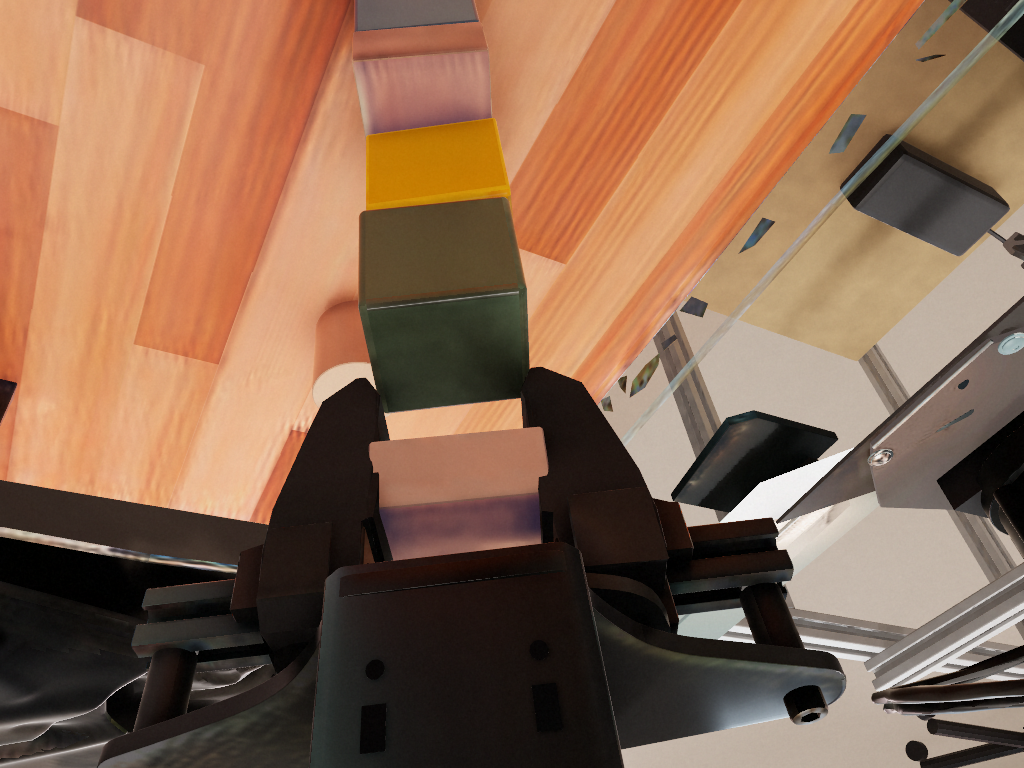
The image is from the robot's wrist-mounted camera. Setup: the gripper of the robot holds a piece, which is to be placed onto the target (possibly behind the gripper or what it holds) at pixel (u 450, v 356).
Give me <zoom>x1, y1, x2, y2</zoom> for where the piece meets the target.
<zoom>260, 110, 720, 570</zoom>
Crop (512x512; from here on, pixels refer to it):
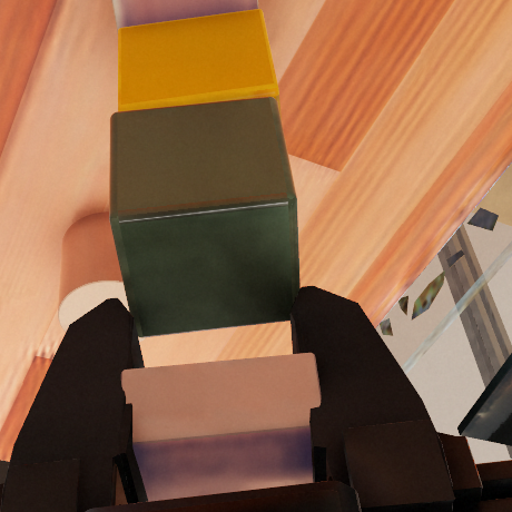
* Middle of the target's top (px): (212, 274)
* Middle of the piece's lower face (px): (224, 415)
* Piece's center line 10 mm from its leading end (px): (227, 466)
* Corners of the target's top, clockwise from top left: (107, 218), (299, 197), (302, 323), (135, 342)
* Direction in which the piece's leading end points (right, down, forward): [-0.10, -0.71, 0.69]
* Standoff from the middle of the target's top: 18.8 mm
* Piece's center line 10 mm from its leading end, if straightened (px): (229, 466)
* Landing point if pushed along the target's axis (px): (215, 331)
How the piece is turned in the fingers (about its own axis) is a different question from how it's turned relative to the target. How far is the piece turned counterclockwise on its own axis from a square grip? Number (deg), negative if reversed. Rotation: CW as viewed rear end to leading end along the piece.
-1
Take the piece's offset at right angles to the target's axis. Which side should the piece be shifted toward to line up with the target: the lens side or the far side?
the lens side
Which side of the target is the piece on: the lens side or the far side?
the far side
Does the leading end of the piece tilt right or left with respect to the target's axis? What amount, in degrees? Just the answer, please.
Right, 1°
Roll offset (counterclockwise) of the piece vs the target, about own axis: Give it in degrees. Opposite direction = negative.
-1
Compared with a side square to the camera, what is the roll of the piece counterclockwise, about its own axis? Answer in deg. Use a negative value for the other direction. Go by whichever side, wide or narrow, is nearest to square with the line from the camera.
1
